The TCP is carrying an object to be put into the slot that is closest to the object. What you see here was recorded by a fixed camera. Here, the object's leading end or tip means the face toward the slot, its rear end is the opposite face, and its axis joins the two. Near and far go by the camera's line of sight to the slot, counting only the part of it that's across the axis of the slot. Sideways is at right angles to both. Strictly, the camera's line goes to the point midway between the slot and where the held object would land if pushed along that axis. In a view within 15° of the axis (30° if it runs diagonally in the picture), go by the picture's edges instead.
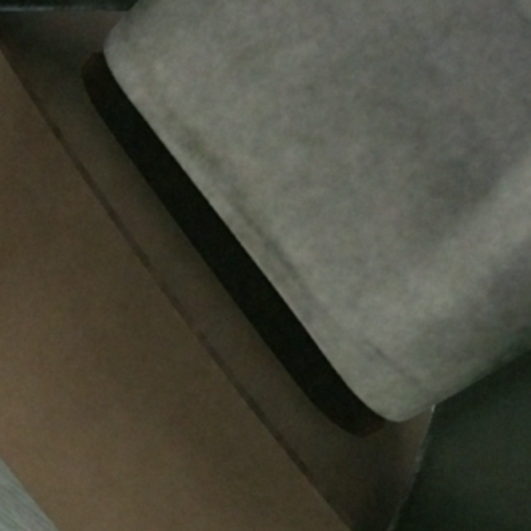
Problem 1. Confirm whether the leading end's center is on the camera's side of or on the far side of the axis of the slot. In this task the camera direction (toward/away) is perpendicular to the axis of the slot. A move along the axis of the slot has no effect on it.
Camera's side
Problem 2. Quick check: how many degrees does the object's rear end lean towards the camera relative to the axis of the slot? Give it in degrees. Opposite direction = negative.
0
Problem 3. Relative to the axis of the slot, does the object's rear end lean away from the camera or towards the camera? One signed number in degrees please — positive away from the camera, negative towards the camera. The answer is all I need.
0
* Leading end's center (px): (267, 212)
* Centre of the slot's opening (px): (246, 227)
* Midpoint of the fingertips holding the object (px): (409, 107)
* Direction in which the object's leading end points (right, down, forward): [-0.73, 0.55, 0.41]
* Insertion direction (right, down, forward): [-0.73, 0.55, 0.40]
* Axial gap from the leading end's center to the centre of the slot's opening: 5 mm
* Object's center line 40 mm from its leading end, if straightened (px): (493, 37)
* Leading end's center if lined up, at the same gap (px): (271, 207)
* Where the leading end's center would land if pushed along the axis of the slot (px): (241, 233)
